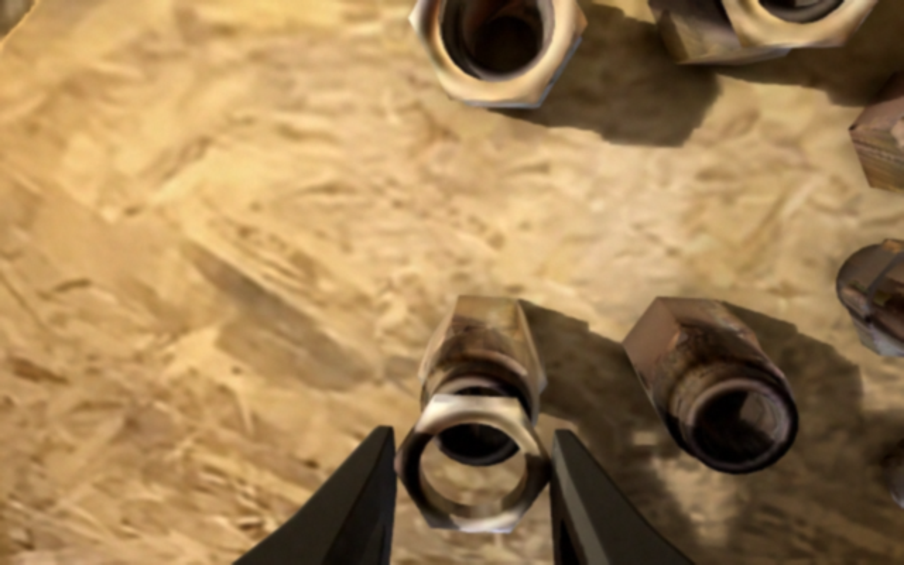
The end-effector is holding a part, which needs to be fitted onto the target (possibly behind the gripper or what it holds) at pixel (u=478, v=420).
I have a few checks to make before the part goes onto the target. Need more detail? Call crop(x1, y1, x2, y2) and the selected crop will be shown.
crop(310, 270, 580, 540)
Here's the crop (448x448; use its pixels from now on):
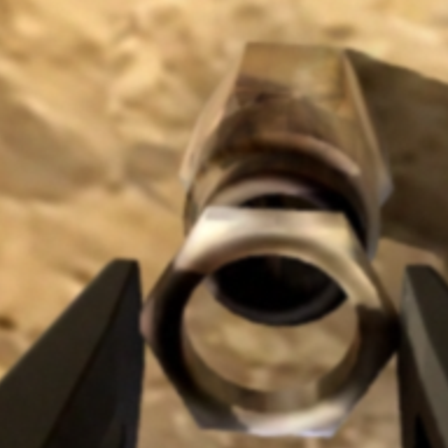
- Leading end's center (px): (270, 315)
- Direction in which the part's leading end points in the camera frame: [0.05, -0.26, 0.97]
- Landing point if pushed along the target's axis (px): (275, 263)
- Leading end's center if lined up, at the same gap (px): (274, 300)

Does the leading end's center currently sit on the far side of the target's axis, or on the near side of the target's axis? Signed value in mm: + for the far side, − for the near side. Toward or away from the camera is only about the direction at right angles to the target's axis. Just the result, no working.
2

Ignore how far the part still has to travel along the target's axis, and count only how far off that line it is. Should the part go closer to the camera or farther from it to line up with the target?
Closer

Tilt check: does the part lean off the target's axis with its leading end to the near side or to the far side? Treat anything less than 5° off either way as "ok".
ok
